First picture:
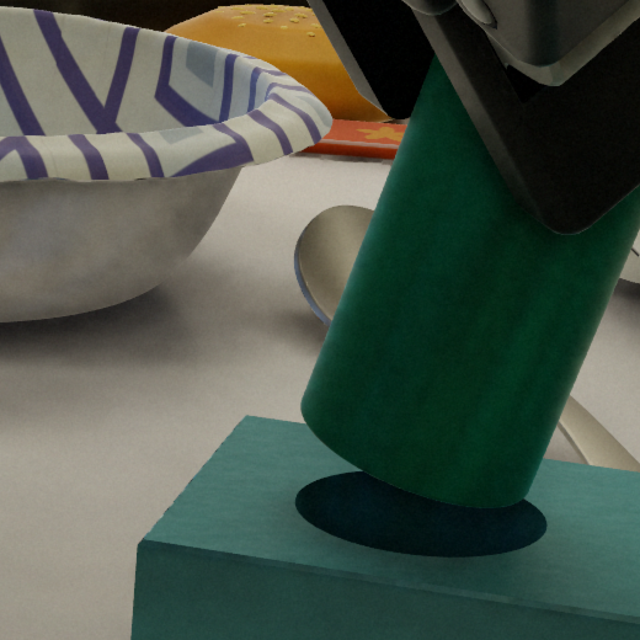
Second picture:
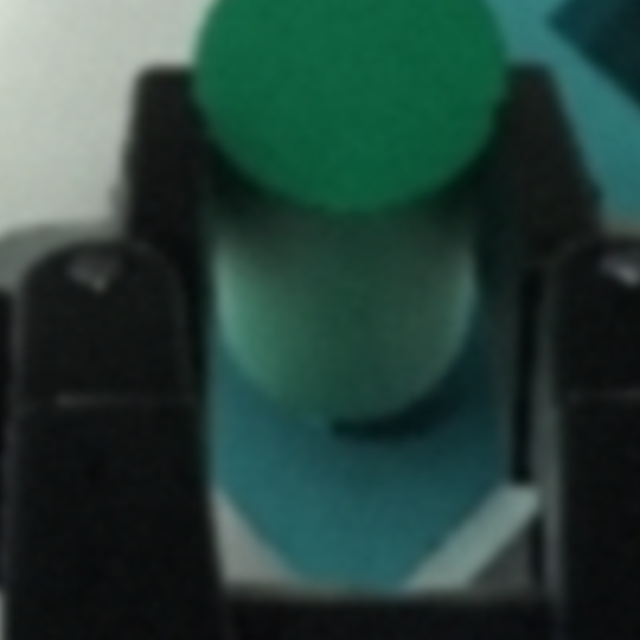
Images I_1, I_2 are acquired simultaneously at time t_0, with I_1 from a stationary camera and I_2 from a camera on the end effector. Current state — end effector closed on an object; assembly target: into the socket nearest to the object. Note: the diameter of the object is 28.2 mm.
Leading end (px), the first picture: (413, 447)
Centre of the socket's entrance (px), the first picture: (420, 511)
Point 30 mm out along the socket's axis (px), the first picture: (445, 261)
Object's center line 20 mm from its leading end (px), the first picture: (475, 294)
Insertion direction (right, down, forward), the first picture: [-0.07, 0.96, 0.28]
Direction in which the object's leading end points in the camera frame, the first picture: [-0.33, 0.88, 0.34]
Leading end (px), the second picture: (342, 298)
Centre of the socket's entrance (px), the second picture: (378, 312)
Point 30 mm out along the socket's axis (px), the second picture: (326, 259)
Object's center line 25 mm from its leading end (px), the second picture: (345, 211)
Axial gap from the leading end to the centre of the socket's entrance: 6.8 mm
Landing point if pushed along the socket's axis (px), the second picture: (353, 309)
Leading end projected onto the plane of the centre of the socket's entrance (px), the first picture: (408, 503)
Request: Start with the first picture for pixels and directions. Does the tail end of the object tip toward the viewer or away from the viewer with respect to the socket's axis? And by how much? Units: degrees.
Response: Toward, 3°
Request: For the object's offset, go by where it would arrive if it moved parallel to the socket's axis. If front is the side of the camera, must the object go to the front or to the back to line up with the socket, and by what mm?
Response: To the front, 2.5 mm.
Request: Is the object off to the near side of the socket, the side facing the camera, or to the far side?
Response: far
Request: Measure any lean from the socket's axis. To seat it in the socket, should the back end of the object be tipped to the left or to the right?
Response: left
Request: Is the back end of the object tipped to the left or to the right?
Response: right
